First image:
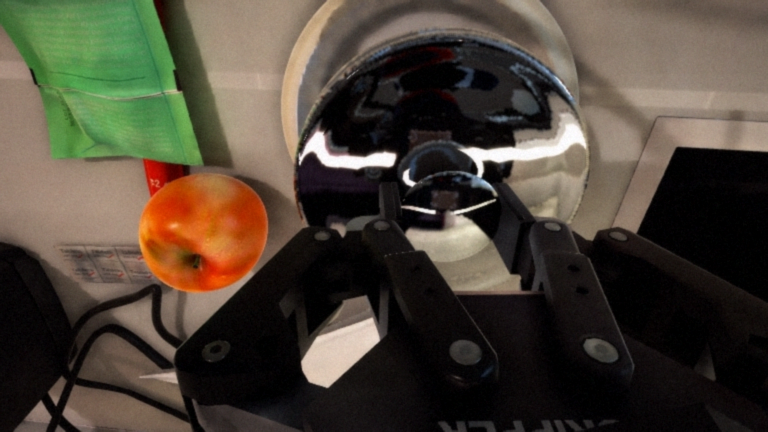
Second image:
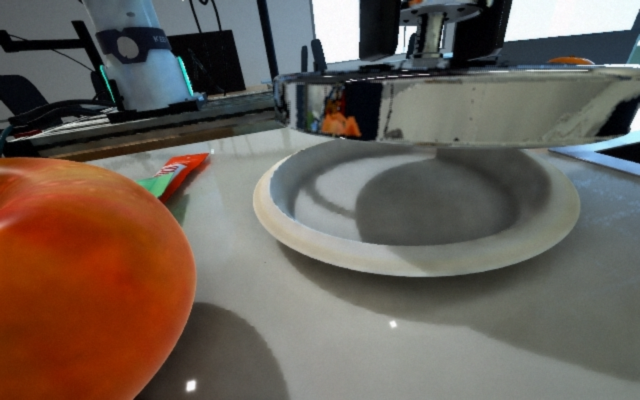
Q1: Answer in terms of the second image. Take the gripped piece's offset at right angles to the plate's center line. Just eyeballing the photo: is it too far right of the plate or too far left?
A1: It's too far right.
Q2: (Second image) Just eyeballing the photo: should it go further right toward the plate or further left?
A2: It should go further left.
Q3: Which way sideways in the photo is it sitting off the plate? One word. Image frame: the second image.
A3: right
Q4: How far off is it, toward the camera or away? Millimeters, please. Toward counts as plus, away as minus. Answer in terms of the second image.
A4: +6 mm
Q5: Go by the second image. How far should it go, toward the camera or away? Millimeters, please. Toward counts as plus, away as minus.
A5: -6 mm
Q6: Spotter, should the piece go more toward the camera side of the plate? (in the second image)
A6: No
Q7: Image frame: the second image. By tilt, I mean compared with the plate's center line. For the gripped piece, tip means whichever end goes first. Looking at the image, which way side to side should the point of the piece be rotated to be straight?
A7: Right
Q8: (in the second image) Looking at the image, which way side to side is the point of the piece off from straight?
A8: Left
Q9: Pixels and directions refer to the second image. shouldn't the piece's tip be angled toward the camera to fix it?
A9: no
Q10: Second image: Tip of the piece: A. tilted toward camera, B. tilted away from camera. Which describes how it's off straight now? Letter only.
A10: A
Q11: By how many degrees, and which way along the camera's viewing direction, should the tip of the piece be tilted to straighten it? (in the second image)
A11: 5° away from the camera
